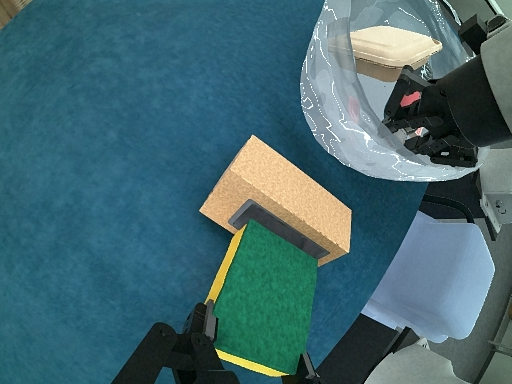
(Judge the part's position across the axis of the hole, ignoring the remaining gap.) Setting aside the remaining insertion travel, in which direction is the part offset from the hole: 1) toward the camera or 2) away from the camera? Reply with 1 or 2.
2
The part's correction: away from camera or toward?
Toward the camera.
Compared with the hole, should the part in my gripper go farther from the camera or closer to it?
It should go closer to the camera.
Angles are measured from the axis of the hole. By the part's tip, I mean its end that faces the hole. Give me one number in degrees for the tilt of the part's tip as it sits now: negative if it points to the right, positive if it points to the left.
+2°
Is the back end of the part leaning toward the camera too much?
Yes
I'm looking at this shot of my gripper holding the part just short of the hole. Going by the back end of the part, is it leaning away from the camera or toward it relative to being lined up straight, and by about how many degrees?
Toward the camera, 5°
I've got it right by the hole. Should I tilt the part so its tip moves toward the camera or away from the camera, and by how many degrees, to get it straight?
Tip toward the camera, 5°
